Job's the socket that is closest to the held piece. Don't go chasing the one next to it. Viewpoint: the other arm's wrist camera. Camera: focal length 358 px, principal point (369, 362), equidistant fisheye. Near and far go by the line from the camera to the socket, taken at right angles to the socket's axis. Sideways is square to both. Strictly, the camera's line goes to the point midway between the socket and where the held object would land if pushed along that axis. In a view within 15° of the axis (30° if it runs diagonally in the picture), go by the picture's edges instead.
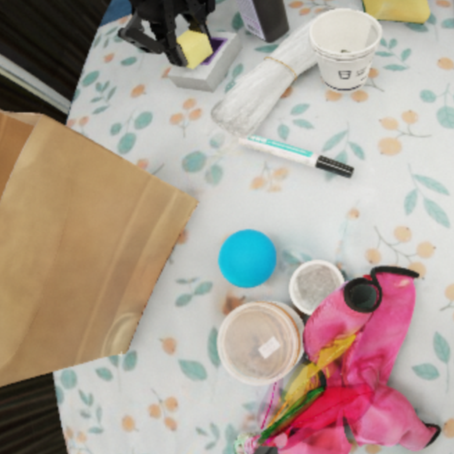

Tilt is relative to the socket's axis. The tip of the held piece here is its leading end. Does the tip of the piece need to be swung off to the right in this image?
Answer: Yes.
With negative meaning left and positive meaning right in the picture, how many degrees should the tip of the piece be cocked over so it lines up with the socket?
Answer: 9°
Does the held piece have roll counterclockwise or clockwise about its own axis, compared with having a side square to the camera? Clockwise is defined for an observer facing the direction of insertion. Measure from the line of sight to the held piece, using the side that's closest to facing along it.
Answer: counterclockwise
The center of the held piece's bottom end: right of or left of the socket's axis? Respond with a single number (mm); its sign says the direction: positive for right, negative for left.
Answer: -16.2
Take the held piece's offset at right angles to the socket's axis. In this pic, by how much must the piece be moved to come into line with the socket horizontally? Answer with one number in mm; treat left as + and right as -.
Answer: -16.2 mm
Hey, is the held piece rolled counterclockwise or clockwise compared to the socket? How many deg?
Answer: clockwise, 10 deg
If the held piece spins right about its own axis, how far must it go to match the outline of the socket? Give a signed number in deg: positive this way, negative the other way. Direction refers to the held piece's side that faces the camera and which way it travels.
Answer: +10
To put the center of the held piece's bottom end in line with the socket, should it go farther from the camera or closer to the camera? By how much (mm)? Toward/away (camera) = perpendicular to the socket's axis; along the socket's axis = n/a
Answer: Unclear from this view: probably between 4.0 mm closer and 10.0 mm farther. A closer look or another angle would help.
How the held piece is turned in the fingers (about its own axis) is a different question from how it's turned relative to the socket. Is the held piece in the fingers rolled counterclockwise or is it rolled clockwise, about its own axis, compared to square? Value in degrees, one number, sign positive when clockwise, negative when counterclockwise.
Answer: 0
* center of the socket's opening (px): (203, 49)
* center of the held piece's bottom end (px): (193, 57)
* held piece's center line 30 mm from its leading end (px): (187, 42)
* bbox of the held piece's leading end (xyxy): [174, 47, 213, 69]
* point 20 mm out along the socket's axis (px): (198, 41)
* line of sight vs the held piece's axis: 53 deg
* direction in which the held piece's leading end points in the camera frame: [-0.14, 0.00, 0.99]
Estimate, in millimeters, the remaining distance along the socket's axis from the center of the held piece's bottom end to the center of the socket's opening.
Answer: Hard to tell at this size: about 0 to 18 mm. A closer look would help.
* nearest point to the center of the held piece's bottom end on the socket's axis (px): (202, 48)
